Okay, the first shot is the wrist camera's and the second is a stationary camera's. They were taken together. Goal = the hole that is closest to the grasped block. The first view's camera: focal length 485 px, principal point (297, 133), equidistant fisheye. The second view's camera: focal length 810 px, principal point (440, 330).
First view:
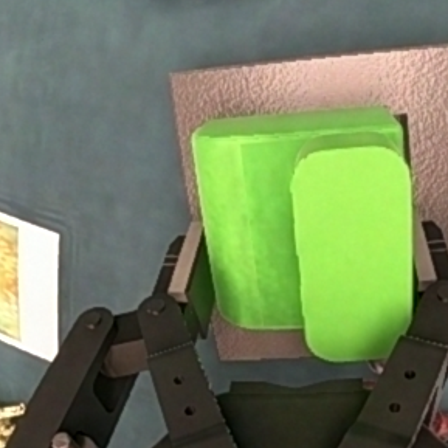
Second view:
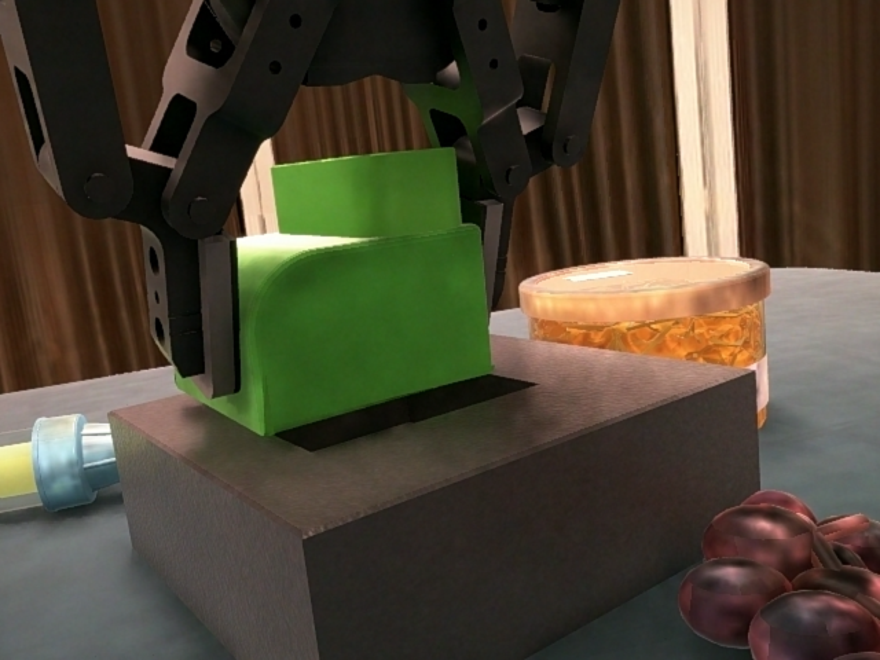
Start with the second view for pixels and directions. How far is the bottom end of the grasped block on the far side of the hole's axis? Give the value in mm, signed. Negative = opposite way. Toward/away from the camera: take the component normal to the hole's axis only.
+2
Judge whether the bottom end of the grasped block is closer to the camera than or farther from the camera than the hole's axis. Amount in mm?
2 mm farther
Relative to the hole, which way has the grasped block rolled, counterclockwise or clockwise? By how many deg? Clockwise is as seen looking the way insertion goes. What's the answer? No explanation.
1° clockwise
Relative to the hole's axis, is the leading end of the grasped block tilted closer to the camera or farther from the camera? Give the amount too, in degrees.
2° farther
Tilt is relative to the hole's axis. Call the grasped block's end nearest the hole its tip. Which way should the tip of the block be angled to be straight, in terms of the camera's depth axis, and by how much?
Toward the camera, 2°
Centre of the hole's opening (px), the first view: (327, 207)
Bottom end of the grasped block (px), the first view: (304, 198)
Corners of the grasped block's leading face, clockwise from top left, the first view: (208, 119), (387, 104), (393, 269), (230, 278)
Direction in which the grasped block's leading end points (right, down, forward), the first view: [0.06, -0.19, 0.98]
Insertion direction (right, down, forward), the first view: [0.06, -0.16, 0.98]
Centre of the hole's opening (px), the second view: (367, 395)
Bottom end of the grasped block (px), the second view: (329, 380)
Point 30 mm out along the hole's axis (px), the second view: (353, 283)
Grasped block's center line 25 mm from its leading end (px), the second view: (317, 287)
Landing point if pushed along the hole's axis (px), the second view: (331, 398)
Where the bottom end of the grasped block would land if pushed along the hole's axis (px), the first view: (305, 194)
